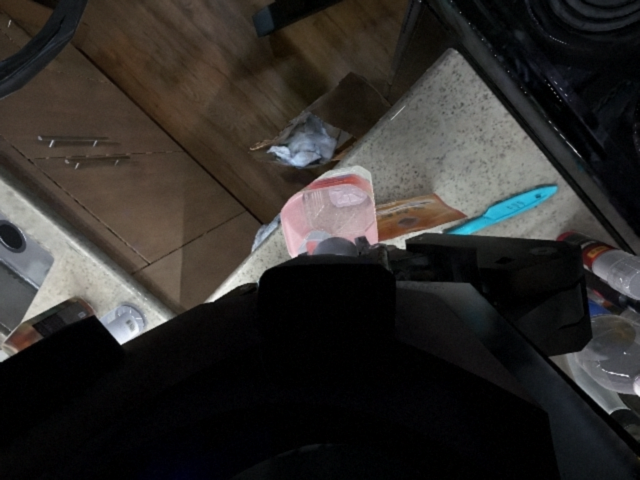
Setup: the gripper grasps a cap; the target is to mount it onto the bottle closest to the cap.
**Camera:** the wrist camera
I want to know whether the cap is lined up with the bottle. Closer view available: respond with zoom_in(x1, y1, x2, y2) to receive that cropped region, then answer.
zoom_in(240, 160, 400, 320)
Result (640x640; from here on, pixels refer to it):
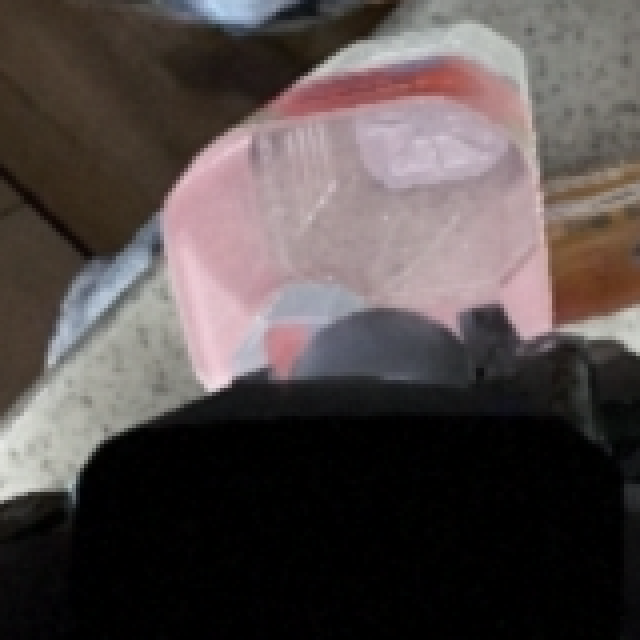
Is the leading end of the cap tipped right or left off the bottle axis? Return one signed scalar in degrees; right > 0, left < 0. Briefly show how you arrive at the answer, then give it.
Leading end at [383, 401]
10 mm back along its center line: [386, 428]
If it were straight, that would be at [376, 428]
The difference has a component of 9.6 px right
At about 6.5 px/mm, that's 9.6 / 6.5 = 1.5 mm
Its tail end leans asin(1.5 / 10) = 9° that way, so its leading end points left
Answer: -9
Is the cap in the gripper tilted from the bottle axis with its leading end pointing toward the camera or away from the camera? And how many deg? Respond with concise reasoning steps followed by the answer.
Leading end at [383, 401]
10 mm back along its center line: [386, 428]
If it were straight, that would be at [376, 428]
The difference has a component of 3.0 px toward the camera
At about 5.83 px/mm, that's 3.0 / 5.83 = 0.5 mm
Its tail end leans asin(0.5 / 10) = 3° that way, so its leading end points away from the camera
Answer: Away, 3°
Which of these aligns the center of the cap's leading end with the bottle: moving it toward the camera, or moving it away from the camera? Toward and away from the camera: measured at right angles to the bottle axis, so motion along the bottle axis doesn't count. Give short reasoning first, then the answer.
Leading end at [383, 401], bottle at [302, 383]
Gap along the axis ≈ 16.9 mm
Pushed straight on, it lands at [394, 362]
Its miss has a component of 51.6 px toward the camera
Scale that way ≈ 5.07 px/mm
Offset = 51.6 / 5.07 = 10.2 mm
Answer: Away
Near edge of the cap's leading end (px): [418, 311]
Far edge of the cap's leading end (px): [351, 486]
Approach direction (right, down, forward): [0.17, -0.34, 0.93]
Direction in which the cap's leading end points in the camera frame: [0.01, -0.34, 0.94]
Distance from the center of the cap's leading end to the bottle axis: 17.5 mm
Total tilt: 9°
